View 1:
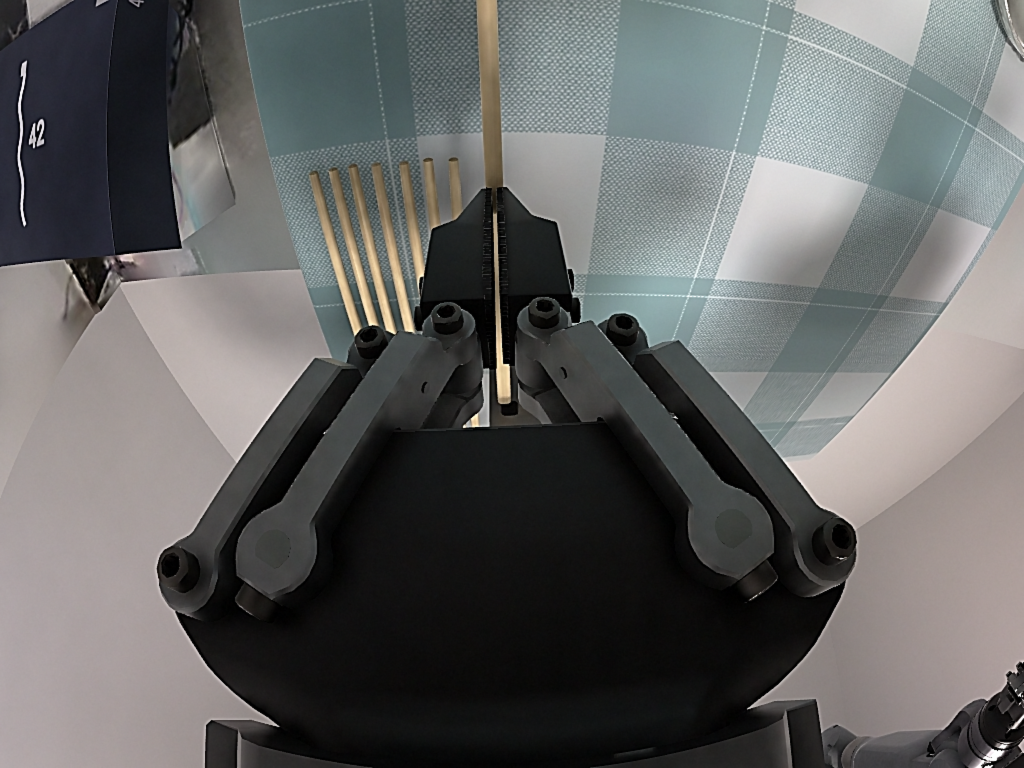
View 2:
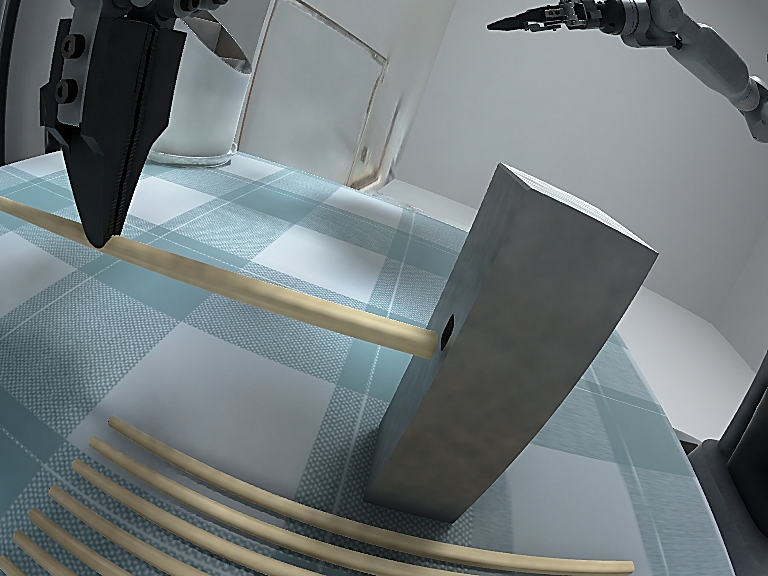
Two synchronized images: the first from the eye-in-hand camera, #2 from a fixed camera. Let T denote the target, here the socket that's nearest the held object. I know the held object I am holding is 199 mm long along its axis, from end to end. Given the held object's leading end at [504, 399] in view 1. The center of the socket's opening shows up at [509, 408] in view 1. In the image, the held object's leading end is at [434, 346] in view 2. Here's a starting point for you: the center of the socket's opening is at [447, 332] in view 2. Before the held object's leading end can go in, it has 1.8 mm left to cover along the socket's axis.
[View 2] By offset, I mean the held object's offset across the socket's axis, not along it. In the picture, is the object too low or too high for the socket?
It's too low in the picture.
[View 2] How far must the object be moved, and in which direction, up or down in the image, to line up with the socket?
4 mm up
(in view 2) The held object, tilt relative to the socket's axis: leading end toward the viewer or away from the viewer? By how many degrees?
toward, 1°
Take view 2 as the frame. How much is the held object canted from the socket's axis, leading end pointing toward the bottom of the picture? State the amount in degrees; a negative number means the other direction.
-3
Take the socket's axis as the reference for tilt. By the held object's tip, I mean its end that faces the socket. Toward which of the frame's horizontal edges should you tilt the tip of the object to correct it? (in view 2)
Toward the bottom edge
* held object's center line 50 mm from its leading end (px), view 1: [500, 310]
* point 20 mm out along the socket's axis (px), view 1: [509, 379]
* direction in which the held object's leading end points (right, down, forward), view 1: [0.02, 0.66, 0.75]
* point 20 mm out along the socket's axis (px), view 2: [367, 304]
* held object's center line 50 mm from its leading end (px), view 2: [234, 285]
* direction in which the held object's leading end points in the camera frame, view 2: [0.96, 0.28, 0.01]
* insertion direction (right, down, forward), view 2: [0.94, 0.34, 0.02]
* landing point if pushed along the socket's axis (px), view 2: [441, 348]
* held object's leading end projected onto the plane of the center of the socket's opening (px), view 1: [504, 402]
